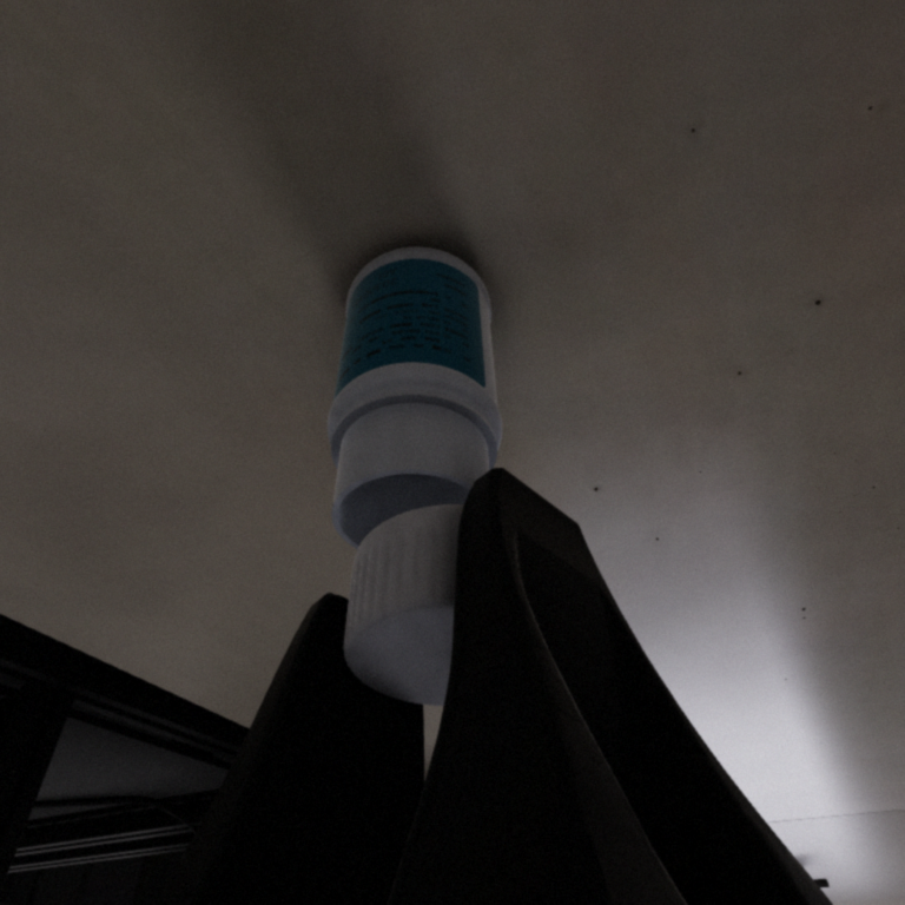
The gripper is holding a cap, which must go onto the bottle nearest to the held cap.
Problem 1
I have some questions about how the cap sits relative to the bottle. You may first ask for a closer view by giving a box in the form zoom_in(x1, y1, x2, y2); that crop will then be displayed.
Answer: zoom_in(290, 370, 680, 760)
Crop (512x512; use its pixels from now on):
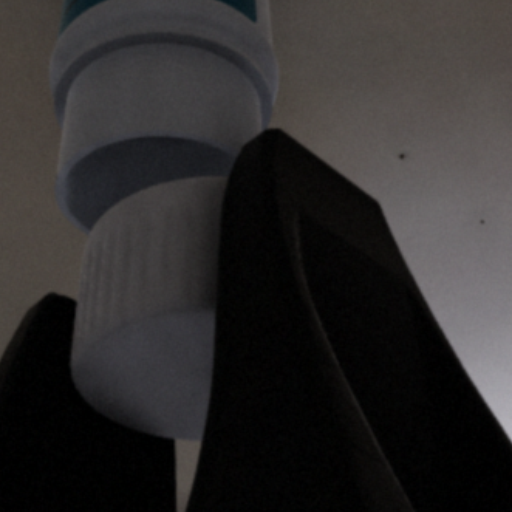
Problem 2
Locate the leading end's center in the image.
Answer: (214, 259)
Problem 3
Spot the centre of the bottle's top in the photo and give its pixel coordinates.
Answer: (161, 197)
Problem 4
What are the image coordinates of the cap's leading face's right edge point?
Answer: (343, 260)
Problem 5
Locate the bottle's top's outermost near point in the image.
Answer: (158, 129)
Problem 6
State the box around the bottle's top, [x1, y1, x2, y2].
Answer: [55, 130, 266, 252]
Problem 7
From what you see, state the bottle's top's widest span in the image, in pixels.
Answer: 211 px
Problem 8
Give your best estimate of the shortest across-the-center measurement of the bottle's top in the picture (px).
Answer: 122 px
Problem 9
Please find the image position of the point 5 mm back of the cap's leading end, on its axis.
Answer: (214, 291)
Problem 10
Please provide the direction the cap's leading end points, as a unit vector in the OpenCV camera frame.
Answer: [-0.01, -0.70, 0.72]
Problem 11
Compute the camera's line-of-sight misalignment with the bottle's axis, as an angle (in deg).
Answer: 55.2°
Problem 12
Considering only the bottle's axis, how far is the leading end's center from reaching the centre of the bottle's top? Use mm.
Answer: 11 mm
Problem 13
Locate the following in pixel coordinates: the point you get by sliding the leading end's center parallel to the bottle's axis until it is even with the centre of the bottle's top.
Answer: (213, 196)
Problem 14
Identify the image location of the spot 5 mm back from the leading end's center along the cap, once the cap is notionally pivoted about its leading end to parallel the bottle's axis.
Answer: (215, 292)
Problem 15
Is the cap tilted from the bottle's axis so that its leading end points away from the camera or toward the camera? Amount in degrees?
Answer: Away, 4.7°
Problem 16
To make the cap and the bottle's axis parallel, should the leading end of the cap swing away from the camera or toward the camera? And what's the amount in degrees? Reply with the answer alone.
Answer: Toward, 4.7°
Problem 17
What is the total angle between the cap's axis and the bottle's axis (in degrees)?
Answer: 4.7°
